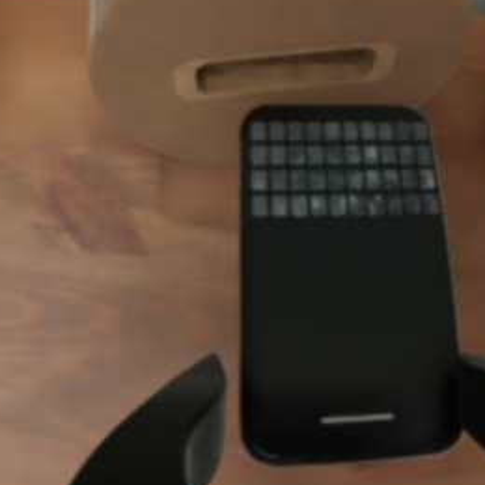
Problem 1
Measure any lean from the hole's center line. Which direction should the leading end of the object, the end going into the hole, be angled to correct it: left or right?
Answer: left
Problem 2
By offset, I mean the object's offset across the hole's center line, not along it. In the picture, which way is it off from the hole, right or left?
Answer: right
